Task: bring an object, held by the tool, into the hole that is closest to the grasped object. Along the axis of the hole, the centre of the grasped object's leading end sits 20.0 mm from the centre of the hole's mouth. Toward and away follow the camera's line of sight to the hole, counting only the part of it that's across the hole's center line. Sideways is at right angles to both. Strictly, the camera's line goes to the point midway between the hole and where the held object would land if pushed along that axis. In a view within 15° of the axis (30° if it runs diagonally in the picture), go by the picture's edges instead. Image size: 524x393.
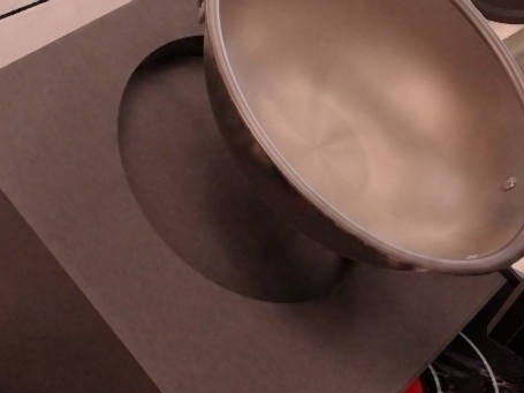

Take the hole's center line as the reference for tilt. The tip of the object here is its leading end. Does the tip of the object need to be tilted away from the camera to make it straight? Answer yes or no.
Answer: yes

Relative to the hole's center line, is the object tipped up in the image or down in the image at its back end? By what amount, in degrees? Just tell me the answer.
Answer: Up, 1 degree
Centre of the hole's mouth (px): (253, 163)
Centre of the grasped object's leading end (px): (313, 149)
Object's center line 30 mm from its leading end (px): (390, 81)
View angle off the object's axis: 51 degrees
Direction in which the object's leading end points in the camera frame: [-0.54, 0.48, 0.69]
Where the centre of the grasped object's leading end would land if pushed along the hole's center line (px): (271, 185)
